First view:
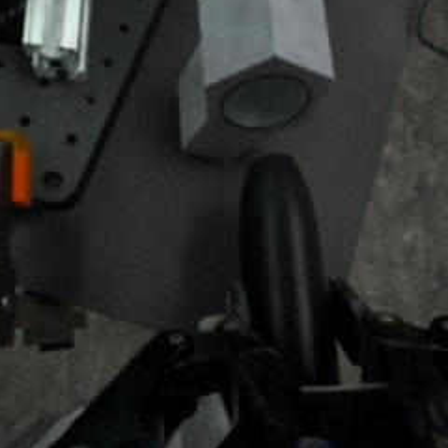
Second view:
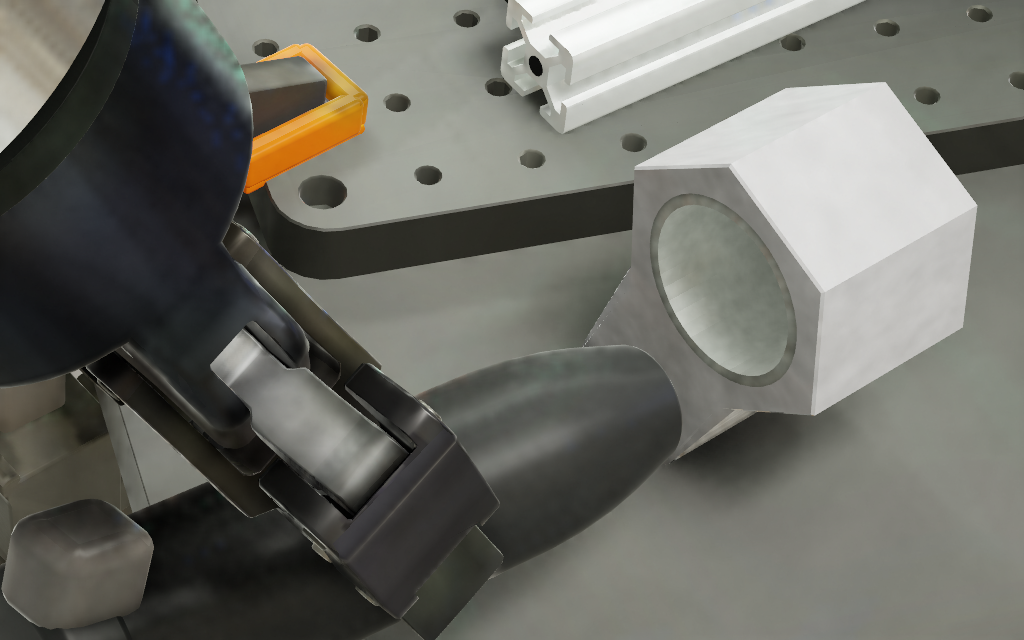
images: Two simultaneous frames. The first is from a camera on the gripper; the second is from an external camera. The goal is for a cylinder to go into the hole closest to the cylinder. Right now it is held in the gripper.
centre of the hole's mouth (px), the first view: (265, 105)
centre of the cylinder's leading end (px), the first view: (271, 165)
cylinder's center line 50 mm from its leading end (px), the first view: (281, 261)
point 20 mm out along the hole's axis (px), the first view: (269, 144)
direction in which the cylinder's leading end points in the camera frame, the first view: [-0.06, -0.96, 0.27]
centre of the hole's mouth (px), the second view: (721, 291)
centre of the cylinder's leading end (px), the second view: (645, 400)
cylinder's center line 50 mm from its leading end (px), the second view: (456, 485)
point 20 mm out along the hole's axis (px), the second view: (650, 330)
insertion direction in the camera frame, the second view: [0.76, -0.41, 0.51]
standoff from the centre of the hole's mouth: 23.4 mm
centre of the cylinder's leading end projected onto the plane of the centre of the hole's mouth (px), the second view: (727, 353)
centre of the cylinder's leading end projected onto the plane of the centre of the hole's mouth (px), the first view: (266, 122)

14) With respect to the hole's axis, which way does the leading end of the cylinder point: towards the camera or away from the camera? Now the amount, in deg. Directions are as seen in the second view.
away, 4°

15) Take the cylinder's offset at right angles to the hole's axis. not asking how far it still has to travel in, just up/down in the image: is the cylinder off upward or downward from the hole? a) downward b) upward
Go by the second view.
a

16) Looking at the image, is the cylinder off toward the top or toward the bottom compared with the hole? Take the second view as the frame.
It's off toward the bottom of the image.

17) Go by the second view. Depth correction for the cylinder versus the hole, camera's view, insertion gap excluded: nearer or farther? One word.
nearer

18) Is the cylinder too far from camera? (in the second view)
Yes

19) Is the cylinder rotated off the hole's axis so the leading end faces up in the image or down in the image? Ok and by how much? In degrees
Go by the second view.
down, 5°

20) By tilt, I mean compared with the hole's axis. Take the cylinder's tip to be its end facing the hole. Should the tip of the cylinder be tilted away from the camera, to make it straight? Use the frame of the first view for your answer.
No

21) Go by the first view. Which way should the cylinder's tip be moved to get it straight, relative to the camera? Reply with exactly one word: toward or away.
toward
